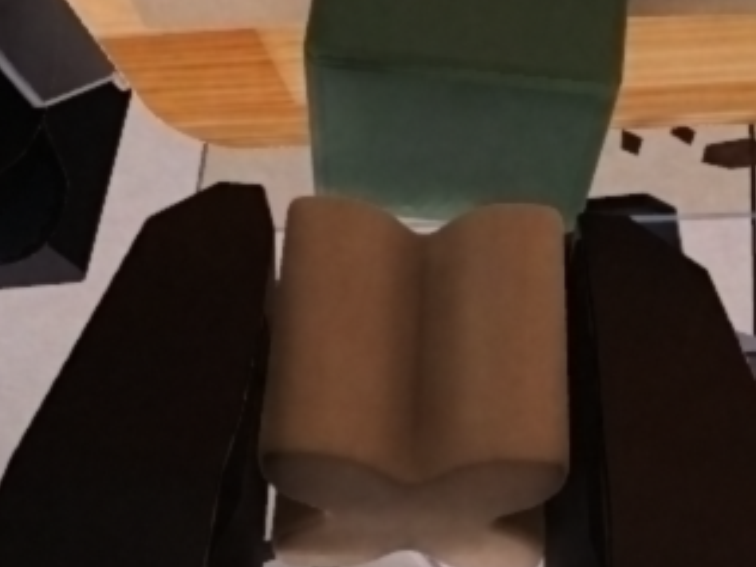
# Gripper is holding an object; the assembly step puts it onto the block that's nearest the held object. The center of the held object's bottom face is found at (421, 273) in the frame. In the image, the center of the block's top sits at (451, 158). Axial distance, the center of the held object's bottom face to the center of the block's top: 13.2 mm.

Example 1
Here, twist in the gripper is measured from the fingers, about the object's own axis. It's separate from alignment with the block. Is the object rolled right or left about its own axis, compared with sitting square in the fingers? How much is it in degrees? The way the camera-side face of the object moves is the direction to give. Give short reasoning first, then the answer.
Across its leading end, its midline runs from (292, 266) to (550, 279)
Square in the fingers, that would run from (292, 264) to (550, 281)
So it's rolled about 2° left
=> Left, 2 deg
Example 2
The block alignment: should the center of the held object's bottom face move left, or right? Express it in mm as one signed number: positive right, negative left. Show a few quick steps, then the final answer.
Leading end at (421, 273), block at (451, 158)
Gap along the axis ≈ 13.2 mm
Pushed straight on, it lands at (435, 155)
Its miss has a component of 16.0 px left
Scale that way ≈ 10.08 px/mm
Offset = 16.0 / 10.08 = 1.6 mm
=> 1.6
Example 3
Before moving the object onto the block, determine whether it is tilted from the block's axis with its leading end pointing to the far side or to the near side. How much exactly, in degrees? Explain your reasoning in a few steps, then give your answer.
If it were straight, the object would be seen about 63° from end-on
It's seen about 56° from end-on
Its rear end leans 63 - 56 = 7° to the near side, so its leading end points to the far side
=> Far side, 7 deg
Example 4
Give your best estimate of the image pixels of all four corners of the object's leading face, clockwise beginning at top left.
(285, 185), (567, 200), (536, 347), (298, 335)
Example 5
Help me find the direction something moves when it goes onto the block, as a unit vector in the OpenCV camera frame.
[0.09, -0.89, 0.45]
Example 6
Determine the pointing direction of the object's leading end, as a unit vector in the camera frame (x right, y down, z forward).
[0.02, -0.83, 0.56]
